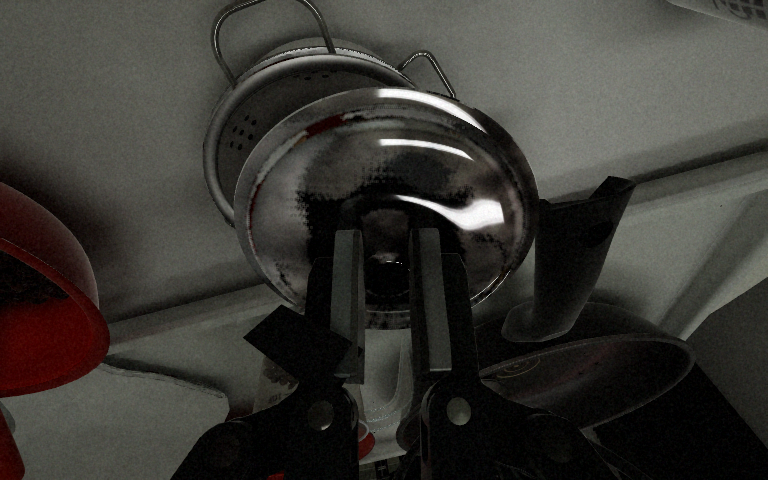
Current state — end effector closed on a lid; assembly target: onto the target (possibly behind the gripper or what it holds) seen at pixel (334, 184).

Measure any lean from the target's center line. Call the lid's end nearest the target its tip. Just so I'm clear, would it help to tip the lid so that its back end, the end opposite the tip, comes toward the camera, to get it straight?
No

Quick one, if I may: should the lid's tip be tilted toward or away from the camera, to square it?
Toward

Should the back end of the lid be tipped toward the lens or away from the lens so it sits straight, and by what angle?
Away from the lens, 5°

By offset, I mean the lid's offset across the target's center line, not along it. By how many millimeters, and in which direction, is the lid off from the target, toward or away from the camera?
3.8 mm toward the camera

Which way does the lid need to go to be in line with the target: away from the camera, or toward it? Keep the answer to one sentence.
It needs to go away from the camera.

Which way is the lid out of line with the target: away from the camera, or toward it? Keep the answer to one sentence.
It is out of line toward the camera.

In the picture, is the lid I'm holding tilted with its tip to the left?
No

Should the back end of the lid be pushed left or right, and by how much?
Right, 8°

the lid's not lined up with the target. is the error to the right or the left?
to the right

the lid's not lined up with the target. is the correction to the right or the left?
to the left

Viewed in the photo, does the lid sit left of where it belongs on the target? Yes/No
No
